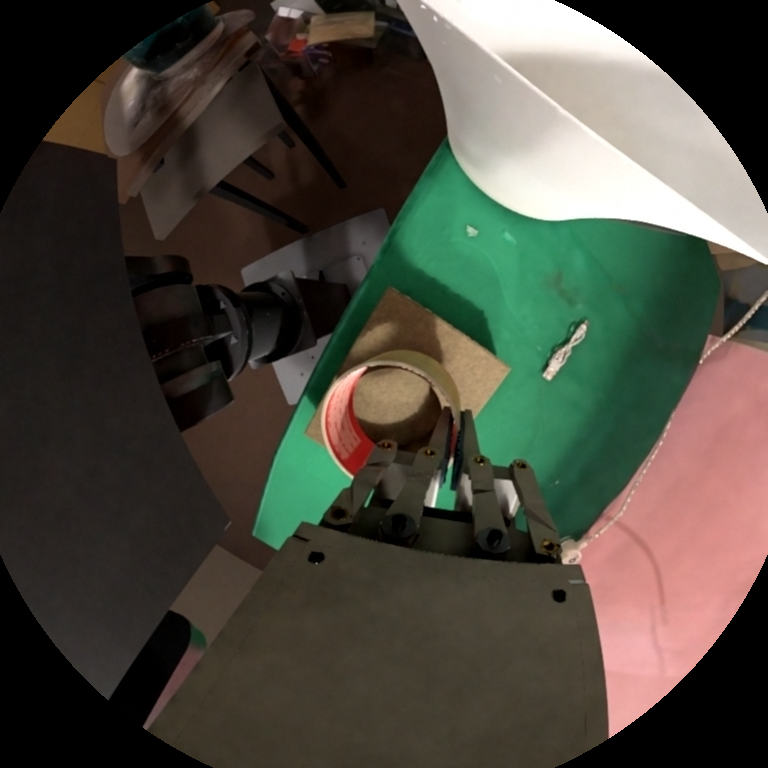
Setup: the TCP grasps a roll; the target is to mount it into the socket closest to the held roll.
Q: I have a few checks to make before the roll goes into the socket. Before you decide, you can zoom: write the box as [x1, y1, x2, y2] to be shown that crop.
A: [320, 280, 570, 530]
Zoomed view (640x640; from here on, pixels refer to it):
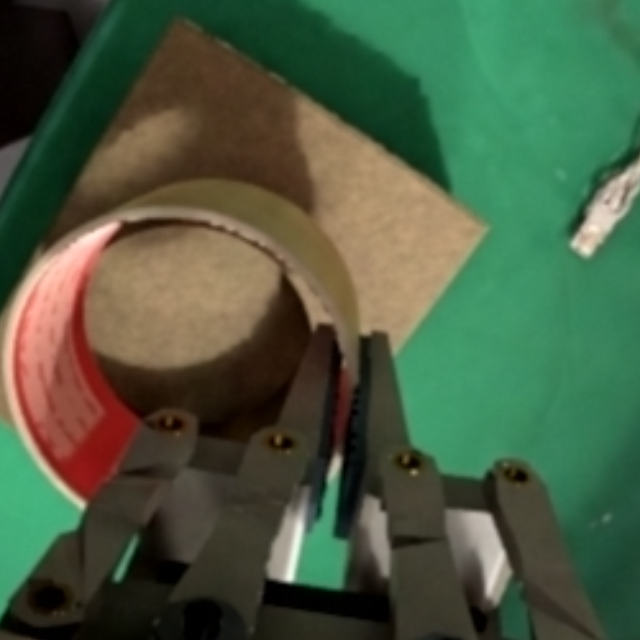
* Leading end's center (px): (213, 324)
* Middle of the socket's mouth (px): (183, 353)
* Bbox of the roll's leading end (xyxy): [77, 180, 359, 454]
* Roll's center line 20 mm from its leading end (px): (198, 348)
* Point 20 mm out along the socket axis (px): (177, 381)
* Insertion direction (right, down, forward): [0.11, -0.29, 0.95]
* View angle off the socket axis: 24.4°
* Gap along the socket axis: 24.3 mm
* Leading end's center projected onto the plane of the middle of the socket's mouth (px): (217, 295)

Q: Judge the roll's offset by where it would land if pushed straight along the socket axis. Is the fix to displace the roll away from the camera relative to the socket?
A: Yes

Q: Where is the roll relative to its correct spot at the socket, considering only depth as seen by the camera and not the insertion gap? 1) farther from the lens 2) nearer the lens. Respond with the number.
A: 2

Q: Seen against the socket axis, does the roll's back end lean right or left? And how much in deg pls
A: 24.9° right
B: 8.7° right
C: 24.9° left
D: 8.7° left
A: D
